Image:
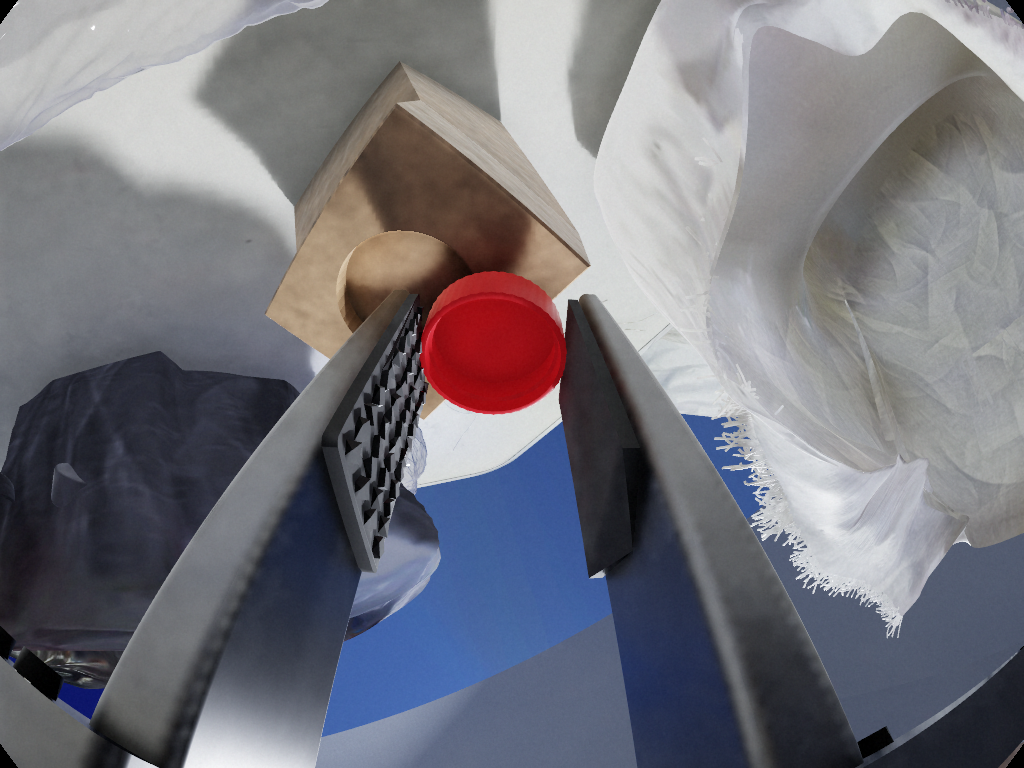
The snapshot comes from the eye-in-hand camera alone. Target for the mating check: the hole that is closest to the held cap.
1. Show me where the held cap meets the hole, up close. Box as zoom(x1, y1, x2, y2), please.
zoom(210, 10, 760, 560)
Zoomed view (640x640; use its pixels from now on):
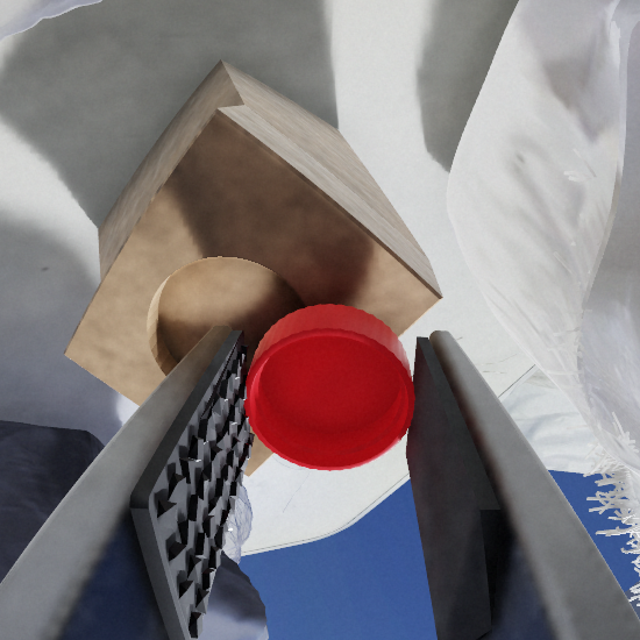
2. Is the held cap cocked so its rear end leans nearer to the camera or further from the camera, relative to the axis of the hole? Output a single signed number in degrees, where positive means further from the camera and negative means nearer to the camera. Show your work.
If it were straight, the held cap would be seen about 32° from end-on
It's seen about 31° from end-on
Its rear end leans 32 - 31 = 1° nearer to the camera, so its leading end points further from the camera
So: -1
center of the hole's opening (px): [227, 339]
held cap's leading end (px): [331, 373]
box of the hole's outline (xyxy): [147, 256, 314, 409]
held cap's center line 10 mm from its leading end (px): [329, 402]
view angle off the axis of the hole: 31°
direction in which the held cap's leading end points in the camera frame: [0.00, -0.61, 0.79]
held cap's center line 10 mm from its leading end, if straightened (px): [328, 403]
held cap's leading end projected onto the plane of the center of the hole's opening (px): [332, 356]
